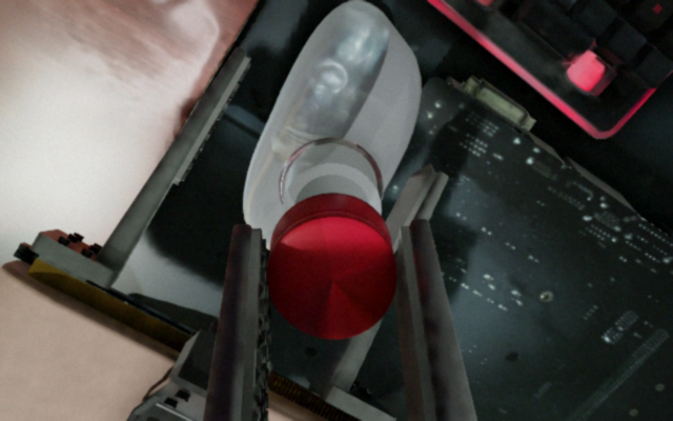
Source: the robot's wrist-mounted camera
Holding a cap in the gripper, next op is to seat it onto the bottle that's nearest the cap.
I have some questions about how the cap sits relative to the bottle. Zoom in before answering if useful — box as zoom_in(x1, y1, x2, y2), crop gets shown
zoom_in(190, 100, 470, 380)
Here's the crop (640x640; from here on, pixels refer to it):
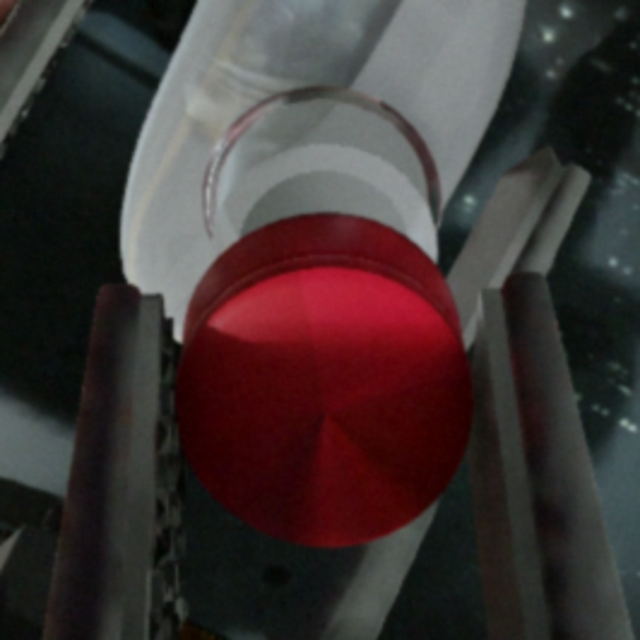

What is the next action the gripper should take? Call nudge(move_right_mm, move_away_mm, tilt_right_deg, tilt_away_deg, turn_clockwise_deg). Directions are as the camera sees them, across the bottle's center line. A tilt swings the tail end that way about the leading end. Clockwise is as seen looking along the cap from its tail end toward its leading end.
nudge(0.4, -8.3, 0, 3, 0)
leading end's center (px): [323, 347]
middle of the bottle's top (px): [324, 253]
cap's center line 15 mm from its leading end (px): [325, 401]
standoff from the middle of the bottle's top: 6.8 mm
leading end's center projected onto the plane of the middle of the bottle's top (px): [323, 323]
